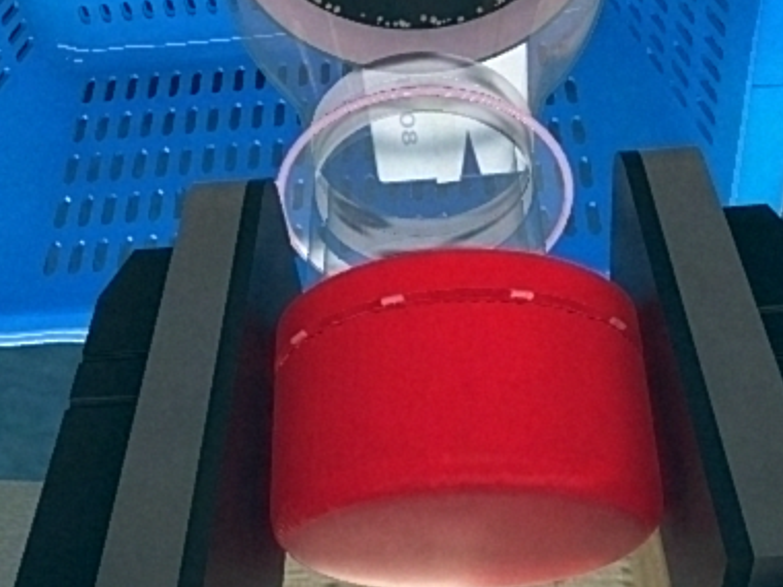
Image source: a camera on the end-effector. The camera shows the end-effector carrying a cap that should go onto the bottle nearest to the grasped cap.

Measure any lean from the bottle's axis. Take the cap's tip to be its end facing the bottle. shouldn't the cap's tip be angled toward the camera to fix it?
no

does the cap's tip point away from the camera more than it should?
no

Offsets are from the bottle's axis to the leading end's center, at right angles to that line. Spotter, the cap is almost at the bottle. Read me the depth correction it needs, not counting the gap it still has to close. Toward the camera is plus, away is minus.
-10.6 mm

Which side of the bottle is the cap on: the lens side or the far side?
the lens side

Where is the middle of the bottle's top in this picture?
(429, 323)

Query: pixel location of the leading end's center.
(457, 336)

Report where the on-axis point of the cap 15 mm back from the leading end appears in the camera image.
(466, 519)

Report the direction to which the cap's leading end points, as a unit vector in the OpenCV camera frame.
[-0.03, -0.78, 0.63]

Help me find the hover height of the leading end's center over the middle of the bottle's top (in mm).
9.8 mm

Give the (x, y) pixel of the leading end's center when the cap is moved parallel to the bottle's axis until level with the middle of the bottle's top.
(451, 250)

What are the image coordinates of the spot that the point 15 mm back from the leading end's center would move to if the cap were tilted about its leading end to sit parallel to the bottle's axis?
(467, 501)

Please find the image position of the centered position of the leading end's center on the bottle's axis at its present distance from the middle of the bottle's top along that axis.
(432, 410)

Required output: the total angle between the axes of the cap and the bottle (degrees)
13°
